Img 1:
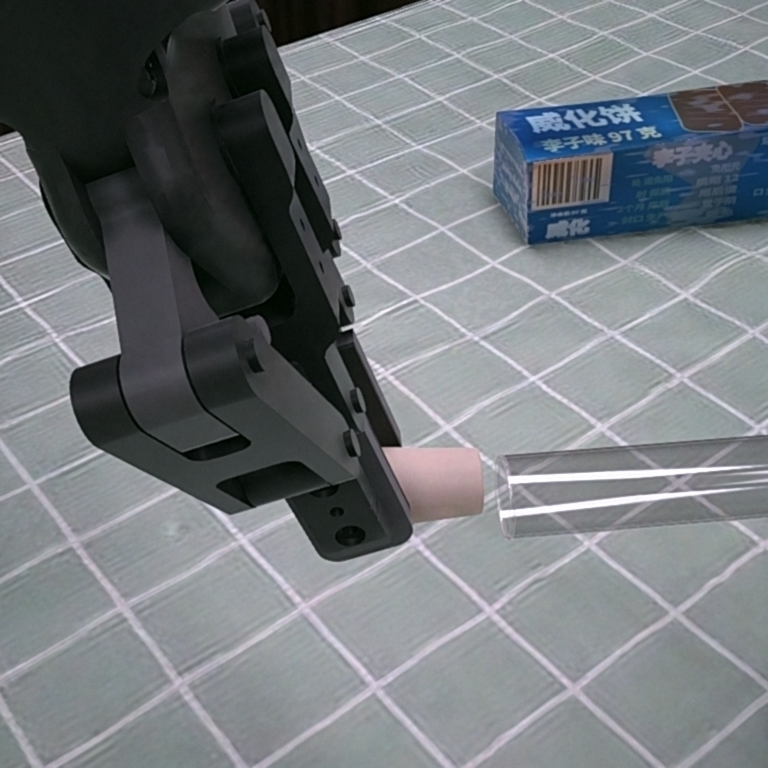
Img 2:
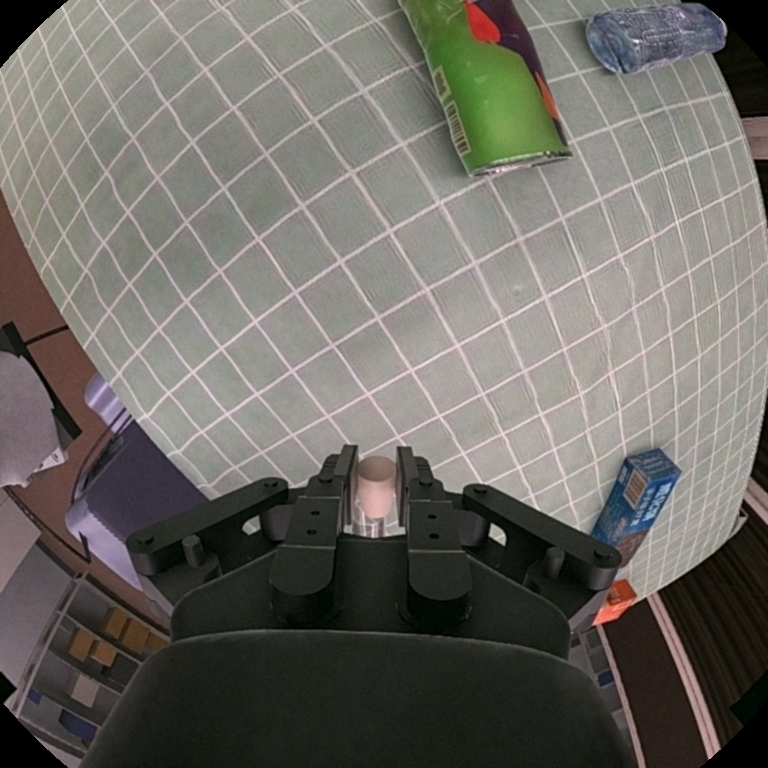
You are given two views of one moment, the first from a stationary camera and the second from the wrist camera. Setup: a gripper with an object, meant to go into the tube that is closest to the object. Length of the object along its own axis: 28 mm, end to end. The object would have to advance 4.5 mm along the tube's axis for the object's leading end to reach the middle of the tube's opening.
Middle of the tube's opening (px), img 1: (501,497)
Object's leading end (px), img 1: (479,480)
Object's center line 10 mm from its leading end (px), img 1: (436,483)
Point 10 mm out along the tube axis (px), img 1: (458,501)
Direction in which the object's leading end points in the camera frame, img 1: [1.00, -0.06, 0.05]
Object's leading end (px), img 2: (376,507)
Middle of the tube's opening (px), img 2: (367,510)
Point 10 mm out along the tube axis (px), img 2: (367,497)
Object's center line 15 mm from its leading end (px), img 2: (376,487)
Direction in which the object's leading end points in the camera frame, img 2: [-0.03, 0.88, 0.47]
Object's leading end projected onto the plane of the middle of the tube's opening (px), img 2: (376,513)
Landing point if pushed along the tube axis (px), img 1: (498,479)
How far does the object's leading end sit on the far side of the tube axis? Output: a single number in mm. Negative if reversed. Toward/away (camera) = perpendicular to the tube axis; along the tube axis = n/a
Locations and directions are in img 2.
-1.8
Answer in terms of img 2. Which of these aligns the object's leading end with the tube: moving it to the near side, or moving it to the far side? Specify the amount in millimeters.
1.8 mm to the far side
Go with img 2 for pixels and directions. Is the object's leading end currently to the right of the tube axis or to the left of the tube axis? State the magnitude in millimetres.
4.3 mm right
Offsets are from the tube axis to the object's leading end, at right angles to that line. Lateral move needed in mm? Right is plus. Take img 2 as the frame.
-4.3 mm
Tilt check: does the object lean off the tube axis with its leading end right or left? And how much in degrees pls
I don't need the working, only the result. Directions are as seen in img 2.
0.8° left
